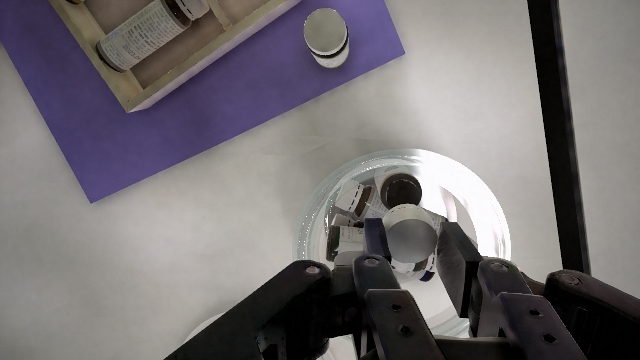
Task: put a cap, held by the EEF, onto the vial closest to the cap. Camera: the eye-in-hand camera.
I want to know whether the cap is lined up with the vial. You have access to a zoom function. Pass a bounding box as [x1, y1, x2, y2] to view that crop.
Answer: [360, 140, 480, 260]
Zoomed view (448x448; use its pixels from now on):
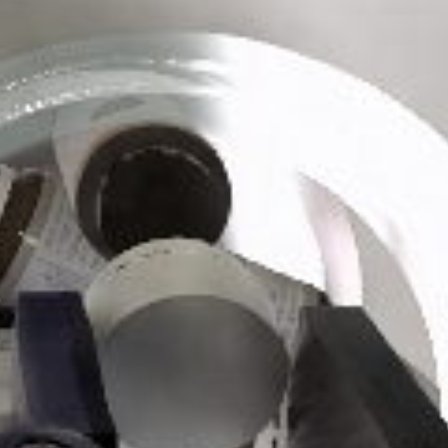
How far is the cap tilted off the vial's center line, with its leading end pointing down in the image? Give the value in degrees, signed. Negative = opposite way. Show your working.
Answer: Leading end at [171, 317]
10 mm back along its center line: [184, 363]
If it were straight, that would be at [184, 345]
The difference has a component of 18.9 px down in the image
At about 8.82 px/mm, that's 18.9 / 8.82 = 2.1 mm
Its back end leans asin(2.1 / 10) = 12° that way, so its leading end points up in the image
Answer: -12
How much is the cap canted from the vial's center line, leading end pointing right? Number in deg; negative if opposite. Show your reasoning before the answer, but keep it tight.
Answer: Leading end at [171, 317]
10 mm back along its center line: [184, 363]
If it were straight, that would be at [184, 345]
The difference has a component of 1.2 px right
At about 9.35 px/mm, that's 1.2 / 9.35 = 0.1 mm
Its back end leans asin(0.1 / 10) = 1° that way, so its leading end points left
Answer: -1
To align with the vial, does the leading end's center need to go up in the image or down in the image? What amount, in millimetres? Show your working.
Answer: Leading end at [171, 317], vial at [161, 214]
Gap along the axis ≈ 50.4 mm
Pushed straight on, it lands at [124, 215]
Its miss has a component of 1.7 px down in the image
Scale that way ≈ 6.6 px/mm
Offset = 1.7 / 6.6 = 0.3 mm
Answer: up, 0.3 mm
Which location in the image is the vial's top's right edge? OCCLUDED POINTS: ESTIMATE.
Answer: [224, 215]
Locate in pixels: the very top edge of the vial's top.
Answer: [164, 153]
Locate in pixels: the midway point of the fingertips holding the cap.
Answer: [172, 376]
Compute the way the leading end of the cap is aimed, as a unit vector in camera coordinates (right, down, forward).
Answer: [0.06, -0.40, 0.92]
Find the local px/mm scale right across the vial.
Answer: 6.9
